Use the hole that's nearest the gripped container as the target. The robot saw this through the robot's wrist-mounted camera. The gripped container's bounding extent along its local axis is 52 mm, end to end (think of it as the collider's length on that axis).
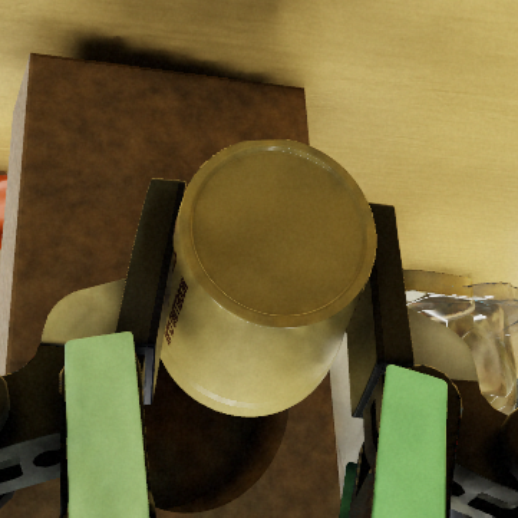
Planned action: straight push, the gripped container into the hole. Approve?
No. Swing the gripped container's rear end 13 deg down in the image and 11 deg away from the camera, pivoting on its leading end. Move the gripped container 12.6 mm down in the image and 12.0 mm towards the camera. Then guide it straight in.
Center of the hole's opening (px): (195, 390)
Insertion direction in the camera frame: [-0.45, 0.40, 0.80]
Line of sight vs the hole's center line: 18 deg
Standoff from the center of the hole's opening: 17.4 mm
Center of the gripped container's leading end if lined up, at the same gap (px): (218, 383)
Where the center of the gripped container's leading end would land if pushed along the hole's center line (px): (223, 324)
